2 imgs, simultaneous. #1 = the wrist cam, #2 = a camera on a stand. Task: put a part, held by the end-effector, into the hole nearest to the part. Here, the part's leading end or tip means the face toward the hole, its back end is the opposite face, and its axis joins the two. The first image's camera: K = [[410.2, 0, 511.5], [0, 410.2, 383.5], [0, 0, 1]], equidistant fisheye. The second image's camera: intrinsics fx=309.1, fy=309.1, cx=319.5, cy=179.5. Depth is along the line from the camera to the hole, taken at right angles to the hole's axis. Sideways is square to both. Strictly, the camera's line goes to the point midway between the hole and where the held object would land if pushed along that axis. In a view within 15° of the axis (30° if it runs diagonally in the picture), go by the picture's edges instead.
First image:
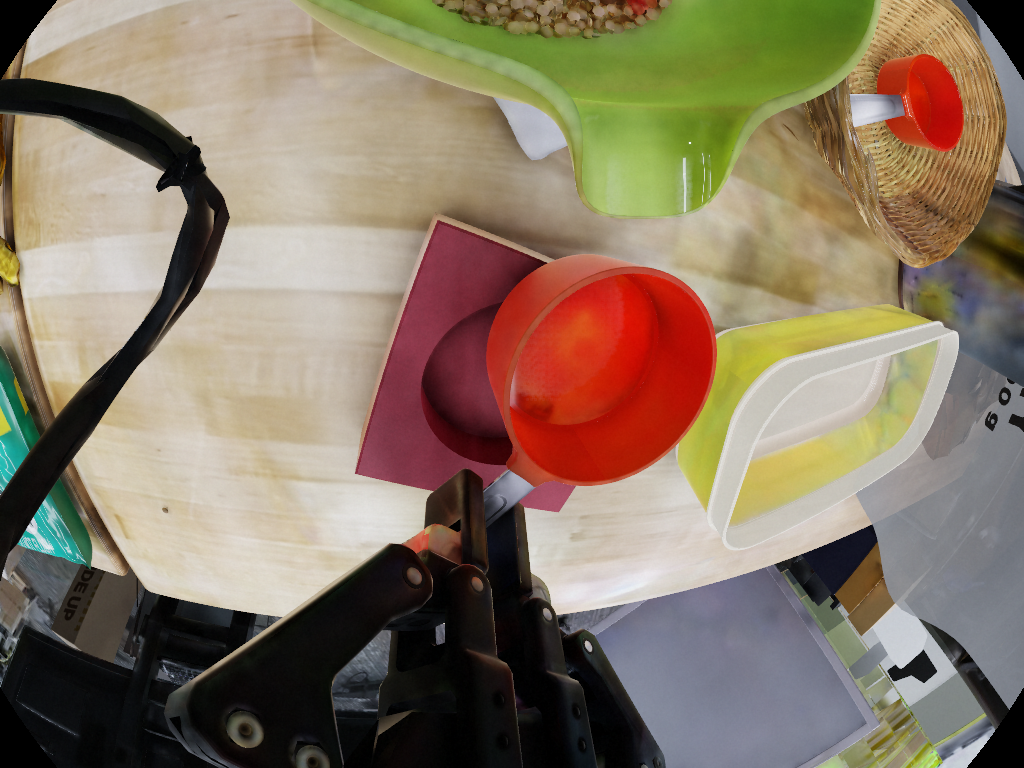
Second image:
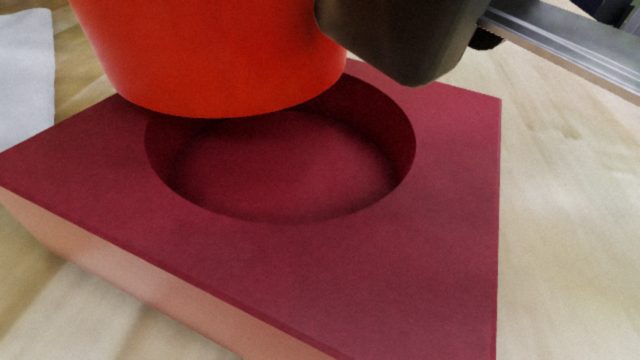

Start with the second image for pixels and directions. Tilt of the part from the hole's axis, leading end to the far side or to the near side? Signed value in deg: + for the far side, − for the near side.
-2.7
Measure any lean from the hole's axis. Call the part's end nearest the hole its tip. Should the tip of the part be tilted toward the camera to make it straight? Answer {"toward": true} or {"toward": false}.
{"toward": false}
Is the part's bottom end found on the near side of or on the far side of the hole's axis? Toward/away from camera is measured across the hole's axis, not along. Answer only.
far side
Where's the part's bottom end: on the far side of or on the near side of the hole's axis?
far side
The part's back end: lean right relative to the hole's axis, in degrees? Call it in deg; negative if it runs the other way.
-2.6
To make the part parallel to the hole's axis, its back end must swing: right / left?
right
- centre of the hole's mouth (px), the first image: [516, 391]
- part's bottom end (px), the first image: [579, 348]
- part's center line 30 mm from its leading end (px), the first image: [617, 383]
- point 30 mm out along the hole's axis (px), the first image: [536, 436]
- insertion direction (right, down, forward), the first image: [-0.21, -0.47, 0.86]
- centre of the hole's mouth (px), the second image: [286, 119]
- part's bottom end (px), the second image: [235, 62]
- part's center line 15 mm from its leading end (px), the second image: [227, 10]
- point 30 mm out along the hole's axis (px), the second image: [287, 2]
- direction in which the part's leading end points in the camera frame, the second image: [-0.03, 0.73, 0.68]
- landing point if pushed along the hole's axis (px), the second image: [236, 76]
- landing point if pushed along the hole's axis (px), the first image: [575, 343]
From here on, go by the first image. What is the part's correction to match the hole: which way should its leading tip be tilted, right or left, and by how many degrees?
Right, 3.4 degrees
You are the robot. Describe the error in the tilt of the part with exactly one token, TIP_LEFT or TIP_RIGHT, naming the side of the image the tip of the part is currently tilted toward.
TIP_LEFT
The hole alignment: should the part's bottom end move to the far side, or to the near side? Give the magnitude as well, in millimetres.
far side, 4.2 mm
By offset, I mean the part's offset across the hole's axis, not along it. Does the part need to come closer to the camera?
No.
